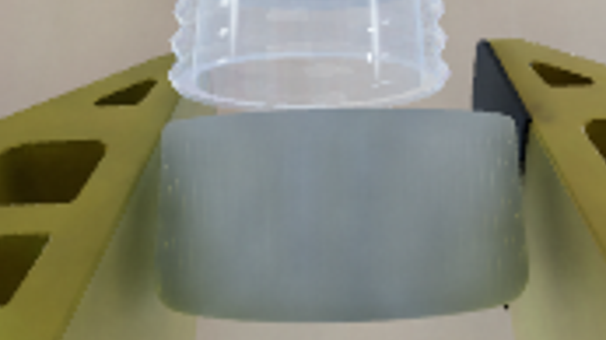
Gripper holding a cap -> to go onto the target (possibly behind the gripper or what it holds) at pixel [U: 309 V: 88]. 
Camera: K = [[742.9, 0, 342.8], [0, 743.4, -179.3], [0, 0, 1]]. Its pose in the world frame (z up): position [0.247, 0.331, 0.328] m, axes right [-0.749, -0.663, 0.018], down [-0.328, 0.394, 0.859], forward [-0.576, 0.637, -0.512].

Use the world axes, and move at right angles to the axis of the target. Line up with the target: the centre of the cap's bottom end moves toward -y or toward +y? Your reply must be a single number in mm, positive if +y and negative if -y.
1.5

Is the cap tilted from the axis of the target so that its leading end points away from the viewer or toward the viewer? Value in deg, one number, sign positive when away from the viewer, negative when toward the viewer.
-4

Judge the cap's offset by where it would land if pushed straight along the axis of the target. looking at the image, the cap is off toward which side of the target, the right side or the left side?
the right side

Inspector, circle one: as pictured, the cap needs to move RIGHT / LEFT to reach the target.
Left

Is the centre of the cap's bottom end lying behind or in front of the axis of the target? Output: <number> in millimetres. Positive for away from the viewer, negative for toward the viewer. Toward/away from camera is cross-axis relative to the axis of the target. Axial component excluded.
0.6

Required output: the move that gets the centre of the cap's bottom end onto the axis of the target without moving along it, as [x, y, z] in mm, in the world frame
[2.7, 1.5, 0.0]

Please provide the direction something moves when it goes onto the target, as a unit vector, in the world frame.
[0.00, 0.00, -1.00]

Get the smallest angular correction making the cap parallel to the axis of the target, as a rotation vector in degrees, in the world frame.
[3, 3, 0]
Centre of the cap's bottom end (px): [339, 125]
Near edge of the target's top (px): [306, 54]
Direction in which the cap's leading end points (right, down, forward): [-0.02, -0.89, 0.45]
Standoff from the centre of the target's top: 3.5 mm
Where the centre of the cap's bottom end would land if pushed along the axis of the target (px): [338, 89]
